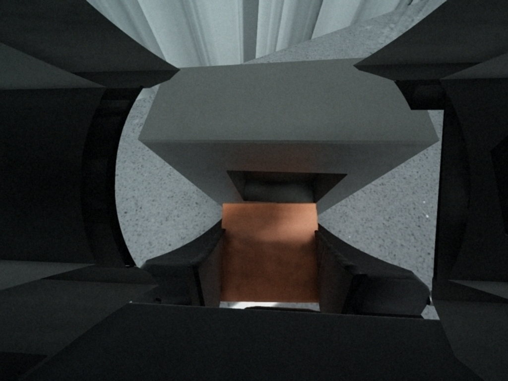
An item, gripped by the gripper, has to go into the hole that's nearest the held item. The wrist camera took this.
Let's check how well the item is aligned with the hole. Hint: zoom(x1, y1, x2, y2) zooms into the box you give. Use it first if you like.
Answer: zoom(200, 120, 430, 350)
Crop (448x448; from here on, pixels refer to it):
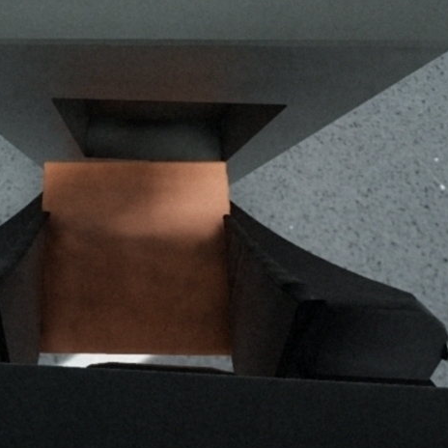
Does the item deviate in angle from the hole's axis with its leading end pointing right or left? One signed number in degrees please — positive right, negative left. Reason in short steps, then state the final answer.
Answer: Leading end at (129, 170)
50 mm back along its center line: (131, 295)
If it were straight, that would be at (123, 298)
The difference has a component of 8.1 px right
At about 2.56 px/mm, that's 8.1 / 2.56 = 3.2 mm
Its tail end leans asin(3.2 / 50) = 4° that way, so its leading end points left
Answer: -4
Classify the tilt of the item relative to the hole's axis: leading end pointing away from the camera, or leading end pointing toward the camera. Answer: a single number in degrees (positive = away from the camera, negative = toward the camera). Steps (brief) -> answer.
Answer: If it were straight, the item would be seen about 77° from end-on
It's seen about 84° from end-on
Its tail end leans 84 - 77 = 7° away from the camera, so its leading end points toward the camera
Answer: -7
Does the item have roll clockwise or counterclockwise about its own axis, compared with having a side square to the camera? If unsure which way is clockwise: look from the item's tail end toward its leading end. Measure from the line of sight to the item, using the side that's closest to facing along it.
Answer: Clockwise
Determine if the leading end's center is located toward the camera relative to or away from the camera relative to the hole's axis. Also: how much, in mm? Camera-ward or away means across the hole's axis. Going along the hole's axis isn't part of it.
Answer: Away, 21.4 mm
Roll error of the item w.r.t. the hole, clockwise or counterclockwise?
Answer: Clockwise
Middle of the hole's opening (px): (156, 138)
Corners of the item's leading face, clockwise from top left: (43, 161), (227, 160), (185, 177), (69, 177)
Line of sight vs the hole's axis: 70°
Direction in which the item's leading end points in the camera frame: [0.00, -0.97, 0.22]
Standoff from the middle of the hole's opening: 7.8 mm
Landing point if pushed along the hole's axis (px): (130, 153)
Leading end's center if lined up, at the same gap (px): (155, 158)
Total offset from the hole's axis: 23.7 mm
